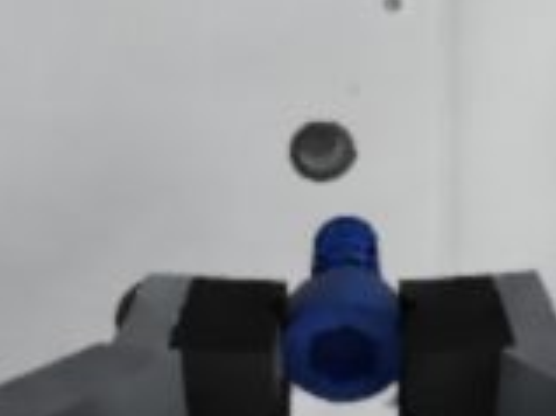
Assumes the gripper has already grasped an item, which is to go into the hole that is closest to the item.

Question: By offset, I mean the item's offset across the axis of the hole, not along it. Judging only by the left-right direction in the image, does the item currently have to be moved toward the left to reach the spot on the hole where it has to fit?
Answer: No

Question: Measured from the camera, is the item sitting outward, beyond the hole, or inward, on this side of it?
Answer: Inward

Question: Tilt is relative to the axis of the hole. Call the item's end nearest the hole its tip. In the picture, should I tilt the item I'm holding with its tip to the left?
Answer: Yes

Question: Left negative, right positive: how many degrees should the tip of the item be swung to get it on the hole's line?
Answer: -9°
